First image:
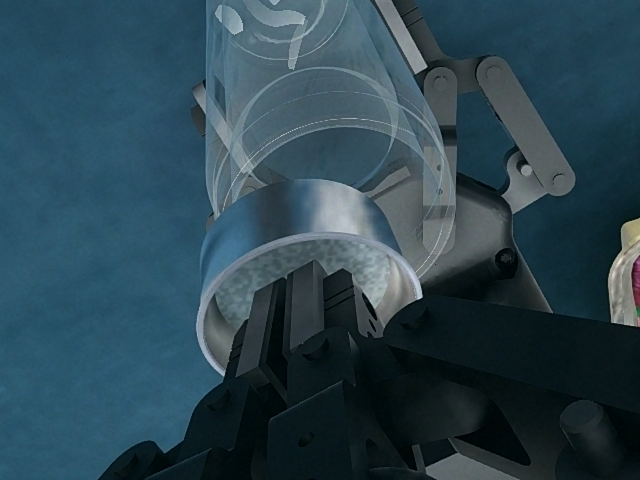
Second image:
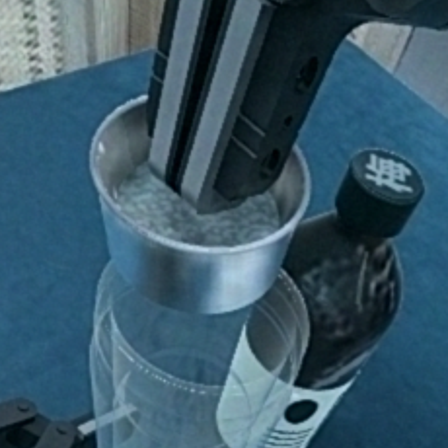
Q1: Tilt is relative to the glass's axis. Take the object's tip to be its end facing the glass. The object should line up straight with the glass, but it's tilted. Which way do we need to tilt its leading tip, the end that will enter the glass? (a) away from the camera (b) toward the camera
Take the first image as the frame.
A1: a

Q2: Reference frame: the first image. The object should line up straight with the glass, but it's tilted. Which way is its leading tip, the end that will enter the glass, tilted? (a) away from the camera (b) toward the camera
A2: b

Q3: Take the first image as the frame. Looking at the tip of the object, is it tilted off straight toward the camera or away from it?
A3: Toward

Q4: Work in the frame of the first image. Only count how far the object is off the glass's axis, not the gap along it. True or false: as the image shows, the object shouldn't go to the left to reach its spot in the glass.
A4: True

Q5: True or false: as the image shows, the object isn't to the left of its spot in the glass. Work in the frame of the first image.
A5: False

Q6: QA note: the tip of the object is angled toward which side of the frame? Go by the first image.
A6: Left
